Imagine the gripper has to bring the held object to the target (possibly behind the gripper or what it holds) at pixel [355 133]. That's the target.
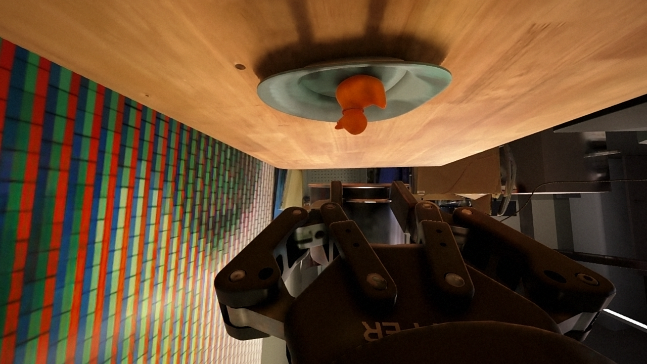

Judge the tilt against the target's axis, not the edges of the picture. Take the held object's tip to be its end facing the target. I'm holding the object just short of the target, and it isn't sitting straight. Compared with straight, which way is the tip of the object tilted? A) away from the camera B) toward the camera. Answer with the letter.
B
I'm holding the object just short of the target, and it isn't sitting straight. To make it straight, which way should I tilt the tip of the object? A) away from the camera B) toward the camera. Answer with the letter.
A
